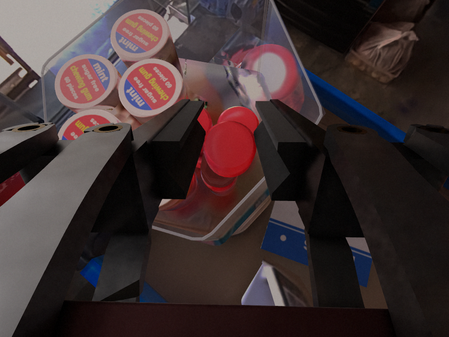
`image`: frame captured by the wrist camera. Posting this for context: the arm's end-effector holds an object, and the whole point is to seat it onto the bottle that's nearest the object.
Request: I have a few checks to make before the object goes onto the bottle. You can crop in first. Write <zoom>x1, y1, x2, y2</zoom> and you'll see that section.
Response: <zoom>170, 110, 270, 210</zoom>
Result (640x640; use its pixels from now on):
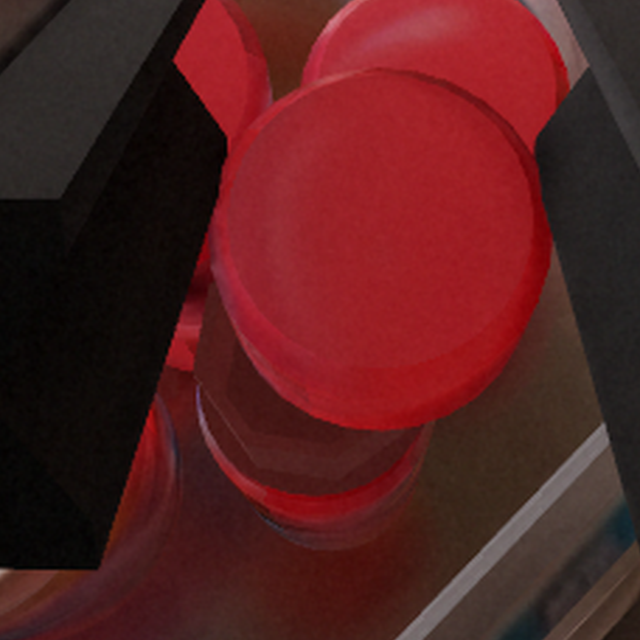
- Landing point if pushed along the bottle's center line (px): (378, 303)
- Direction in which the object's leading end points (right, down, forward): [0.02, 0.20, 0.98]

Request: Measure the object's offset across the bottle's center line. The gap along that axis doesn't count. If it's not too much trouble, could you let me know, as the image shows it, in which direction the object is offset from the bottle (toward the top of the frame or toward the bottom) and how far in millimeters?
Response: Toward the top of the frame, 4.3 mm

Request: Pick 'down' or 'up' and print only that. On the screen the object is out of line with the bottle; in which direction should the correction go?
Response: down
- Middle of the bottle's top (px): (307, 345)
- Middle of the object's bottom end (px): (379, 281)
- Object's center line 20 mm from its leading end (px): (380, 215)
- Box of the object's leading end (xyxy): [229, 139, 529, 429]
